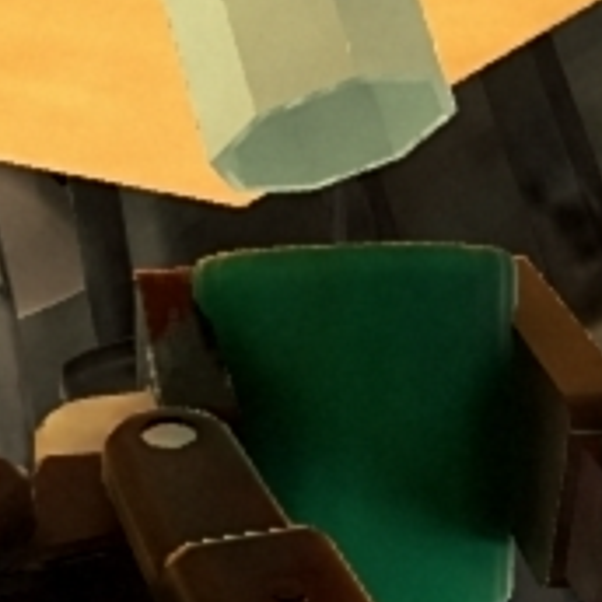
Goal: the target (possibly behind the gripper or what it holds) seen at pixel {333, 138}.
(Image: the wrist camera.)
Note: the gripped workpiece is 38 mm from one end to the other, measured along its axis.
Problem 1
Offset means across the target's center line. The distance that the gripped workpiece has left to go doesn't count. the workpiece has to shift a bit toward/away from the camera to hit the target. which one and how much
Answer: away, 3.4 mm

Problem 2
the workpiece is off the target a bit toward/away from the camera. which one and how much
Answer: toward, 3.4 mm

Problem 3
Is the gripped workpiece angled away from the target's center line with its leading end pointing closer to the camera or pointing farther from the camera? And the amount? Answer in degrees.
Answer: Closer, 14°

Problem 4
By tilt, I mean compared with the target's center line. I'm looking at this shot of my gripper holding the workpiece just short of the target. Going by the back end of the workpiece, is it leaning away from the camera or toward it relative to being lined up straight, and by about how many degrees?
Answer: Away from the camera, 14°

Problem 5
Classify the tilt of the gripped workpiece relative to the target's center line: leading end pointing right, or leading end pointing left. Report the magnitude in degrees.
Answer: Right, 16°

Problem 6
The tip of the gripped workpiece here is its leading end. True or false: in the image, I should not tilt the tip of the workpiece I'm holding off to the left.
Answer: False
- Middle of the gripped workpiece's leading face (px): (350, 254)
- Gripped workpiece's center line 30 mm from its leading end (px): (353, 527)
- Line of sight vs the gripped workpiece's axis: 86°
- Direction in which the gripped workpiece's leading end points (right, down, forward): [-0.02, -1.00, -0.03]

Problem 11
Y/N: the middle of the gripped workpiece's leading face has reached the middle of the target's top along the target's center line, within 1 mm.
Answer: No
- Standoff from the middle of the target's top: 15.0 mm
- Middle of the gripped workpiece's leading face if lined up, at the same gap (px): (370, 257)
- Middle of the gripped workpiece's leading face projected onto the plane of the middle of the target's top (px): (313, 132)
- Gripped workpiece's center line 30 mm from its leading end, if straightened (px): (431, 517)
